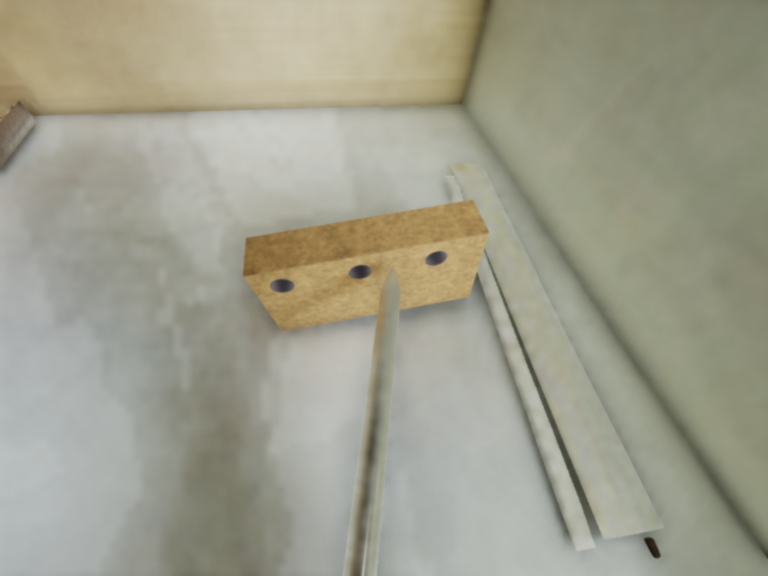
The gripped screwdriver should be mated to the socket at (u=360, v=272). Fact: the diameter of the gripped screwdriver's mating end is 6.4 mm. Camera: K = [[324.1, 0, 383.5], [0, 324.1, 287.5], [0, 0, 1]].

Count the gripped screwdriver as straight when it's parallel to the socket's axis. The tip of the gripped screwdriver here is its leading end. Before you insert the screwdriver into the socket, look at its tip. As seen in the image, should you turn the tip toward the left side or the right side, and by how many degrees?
The left side, 15.7 degrees
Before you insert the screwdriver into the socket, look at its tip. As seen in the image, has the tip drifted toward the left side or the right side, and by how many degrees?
The right side, 15.7 degrees
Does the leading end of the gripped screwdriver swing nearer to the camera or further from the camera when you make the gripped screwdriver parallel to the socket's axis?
nearer
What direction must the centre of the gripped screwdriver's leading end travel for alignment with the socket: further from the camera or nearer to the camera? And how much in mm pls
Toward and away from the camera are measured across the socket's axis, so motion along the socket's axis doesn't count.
5.9 mm further
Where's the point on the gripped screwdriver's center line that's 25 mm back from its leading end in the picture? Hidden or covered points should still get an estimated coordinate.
(385, 340)
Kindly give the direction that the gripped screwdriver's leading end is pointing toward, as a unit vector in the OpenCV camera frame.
[0.10, -0.81, 0.58]
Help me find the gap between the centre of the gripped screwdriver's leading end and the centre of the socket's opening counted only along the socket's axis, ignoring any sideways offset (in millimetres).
6.8
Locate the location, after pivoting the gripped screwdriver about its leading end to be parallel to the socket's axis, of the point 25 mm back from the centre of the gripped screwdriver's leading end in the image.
(410, 340)
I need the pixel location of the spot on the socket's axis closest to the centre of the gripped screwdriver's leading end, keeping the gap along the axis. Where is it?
(363, 287)
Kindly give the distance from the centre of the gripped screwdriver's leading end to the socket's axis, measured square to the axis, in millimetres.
12.3
